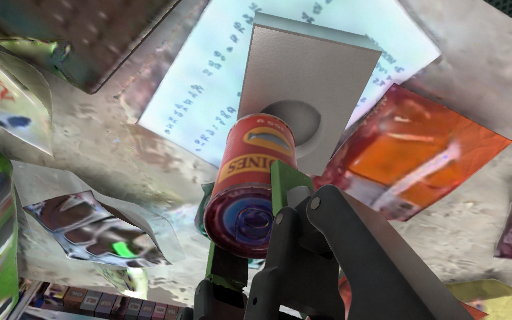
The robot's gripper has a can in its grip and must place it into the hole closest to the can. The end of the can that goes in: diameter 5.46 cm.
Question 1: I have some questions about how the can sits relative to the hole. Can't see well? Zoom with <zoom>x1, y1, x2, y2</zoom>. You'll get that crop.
<zoom>130, 40, 400, 310</zoom>
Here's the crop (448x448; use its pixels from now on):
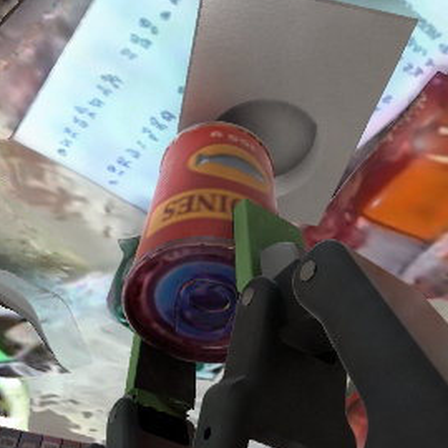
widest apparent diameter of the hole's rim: 121 px
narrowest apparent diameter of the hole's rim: 99 px
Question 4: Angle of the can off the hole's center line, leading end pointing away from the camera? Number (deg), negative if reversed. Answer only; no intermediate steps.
7
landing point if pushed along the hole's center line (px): (216, 170)
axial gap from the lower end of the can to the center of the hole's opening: 4 mm
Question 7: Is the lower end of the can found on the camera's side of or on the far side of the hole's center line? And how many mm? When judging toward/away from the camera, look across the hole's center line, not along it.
far side, 8 mm
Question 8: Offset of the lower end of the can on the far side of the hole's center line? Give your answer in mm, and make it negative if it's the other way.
8
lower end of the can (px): (216, 174)
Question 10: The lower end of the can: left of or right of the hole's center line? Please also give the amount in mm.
left, 22 mm
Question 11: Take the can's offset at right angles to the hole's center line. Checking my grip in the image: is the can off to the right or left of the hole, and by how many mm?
Left, 22 mm
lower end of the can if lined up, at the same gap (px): (262, 157)
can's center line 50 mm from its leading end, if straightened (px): (215, 251)
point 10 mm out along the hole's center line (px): (263, 166)
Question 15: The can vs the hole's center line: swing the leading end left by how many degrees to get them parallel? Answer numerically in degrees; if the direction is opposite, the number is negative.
2
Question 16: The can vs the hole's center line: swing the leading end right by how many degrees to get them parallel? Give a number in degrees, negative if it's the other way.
-2
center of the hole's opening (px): (261, 153)
